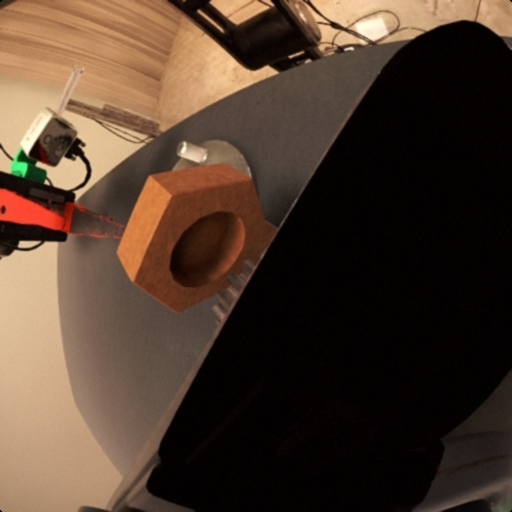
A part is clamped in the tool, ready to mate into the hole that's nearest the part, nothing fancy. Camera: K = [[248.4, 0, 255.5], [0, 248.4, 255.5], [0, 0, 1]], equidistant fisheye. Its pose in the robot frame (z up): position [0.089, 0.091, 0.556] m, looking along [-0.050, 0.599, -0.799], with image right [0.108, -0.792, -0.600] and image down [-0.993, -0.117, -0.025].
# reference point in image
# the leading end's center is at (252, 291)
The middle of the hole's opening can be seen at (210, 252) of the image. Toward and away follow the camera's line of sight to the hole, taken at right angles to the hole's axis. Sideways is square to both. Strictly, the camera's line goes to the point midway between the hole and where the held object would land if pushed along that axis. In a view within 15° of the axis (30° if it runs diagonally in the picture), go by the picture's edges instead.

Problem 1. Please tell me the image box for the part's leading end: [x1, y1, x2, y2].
[210, 250, 287, 326]

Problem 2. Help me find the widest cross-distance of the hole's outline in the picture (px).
91 px

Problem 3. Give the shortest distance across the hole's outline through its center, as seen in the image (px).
58 px

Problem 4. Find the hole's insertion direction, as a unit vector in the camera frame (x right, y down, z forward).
[-0.66, -0.55, 0.51]

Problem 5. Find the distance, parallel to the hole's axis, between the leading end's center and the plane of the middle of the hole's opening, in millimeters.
27 mm

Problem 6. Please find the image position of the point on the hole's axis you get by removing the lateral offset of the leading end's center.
(246, 287)

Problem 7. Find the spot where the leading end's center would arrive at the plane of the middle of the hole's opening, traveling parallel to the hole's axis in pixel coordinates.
(216, 256)

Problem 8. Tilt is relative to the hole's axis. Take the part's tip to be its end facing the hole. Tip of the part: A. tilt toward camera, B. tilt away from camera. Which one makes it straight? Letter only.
A

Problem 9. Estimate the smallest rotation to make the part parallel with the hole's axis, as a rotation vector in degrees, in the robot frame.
[4, -2, -2]

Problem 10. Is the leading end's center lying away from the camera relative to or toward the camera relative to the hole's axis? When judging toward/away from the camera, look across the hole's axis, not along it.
away

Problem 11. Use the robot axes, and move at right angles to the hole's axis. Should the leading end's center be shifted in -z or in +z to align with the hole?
+z
